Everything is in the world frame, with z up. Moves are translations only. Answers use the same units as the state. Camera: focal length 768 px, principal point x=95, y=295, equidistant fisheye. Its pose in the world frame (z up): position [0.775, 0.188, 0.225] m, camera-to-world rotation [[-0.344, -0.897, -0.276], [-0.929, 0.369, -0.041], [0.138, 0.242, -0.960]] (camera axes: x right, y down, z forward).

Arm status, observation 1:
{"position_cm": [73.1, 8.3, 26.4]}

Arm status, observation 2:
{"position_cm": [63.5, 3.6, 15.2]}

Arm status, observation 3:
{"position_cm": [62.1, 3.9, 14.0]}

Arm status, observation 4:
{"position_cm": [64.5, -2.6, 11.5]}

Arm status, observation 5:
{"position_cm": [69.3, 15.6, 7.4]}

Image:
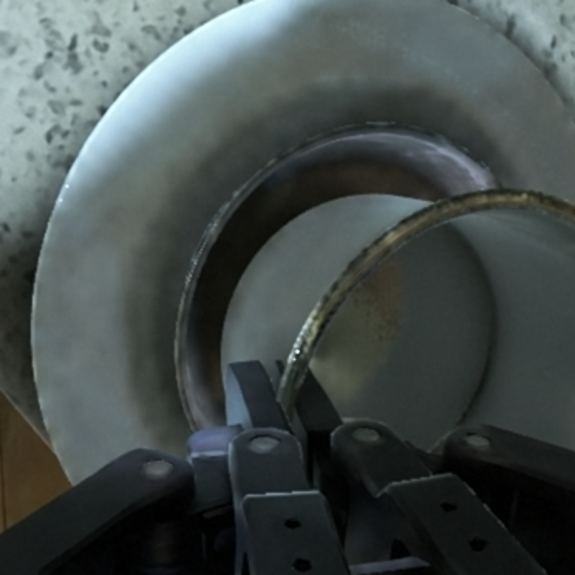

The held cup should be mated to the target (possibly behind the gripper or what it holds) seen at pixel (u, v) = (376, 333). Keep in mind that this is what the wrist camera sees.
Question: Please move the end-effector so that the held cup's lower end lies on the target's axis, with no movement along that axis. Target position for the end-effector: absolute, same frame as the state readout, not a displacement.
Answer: [69.1, 14.8, 7.4]

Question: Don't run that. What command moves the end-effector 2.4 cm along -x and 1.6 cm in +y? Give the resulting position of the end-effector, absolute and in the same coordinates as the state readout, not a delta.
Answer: [66.9, 17.2, 7.4]
